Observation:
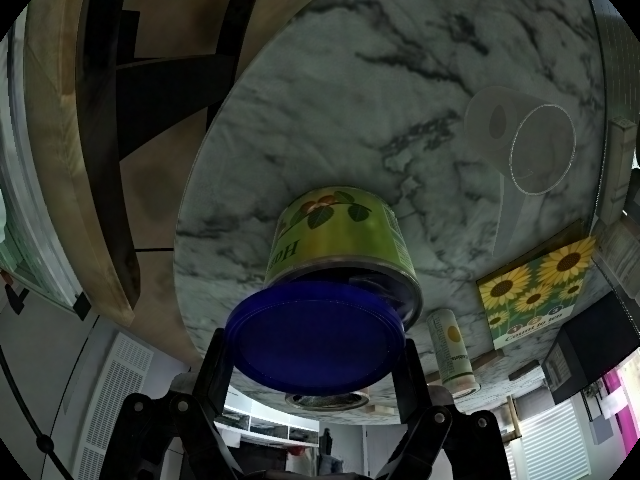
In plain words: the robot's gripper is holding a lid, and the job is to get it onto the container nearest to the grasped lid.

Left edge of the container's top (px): [259, 318]
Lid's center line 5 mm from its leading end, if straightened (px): [313, 356]
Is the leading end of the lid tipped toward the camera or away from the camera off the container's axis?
Away
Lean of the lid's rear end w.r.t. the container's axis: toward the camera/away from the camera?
Toward
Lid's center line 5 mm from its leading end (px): [313, 356]
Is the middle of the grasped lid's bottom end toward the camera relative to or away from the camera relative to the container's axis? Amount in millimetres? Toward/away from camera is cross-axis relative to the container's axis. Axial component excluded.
Away, 4.1 mm
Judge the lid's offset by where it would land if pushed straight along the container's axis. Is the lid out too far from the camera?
Yes
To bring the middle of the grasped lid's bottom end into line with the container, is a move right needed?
Yes
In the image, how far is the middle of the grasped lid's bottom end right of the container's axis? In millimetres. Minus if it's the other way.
-13.9
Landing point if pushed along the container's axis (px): [314, 323]
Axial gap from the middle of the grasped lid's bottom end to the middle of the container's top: 13.8 mm
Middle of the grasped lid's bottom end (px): [313, 347]
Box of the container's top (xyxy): [258, 258, 424, 354]
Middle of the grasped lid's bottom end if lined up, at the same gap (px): [343, 343]
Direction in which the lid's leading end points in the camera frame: [0.01, -0.52, 0.85]
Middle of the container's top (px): [341, 319]
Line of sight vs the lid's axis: 55°
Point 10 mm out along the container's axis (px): [342, 336]
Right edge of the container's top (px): [422, 314]
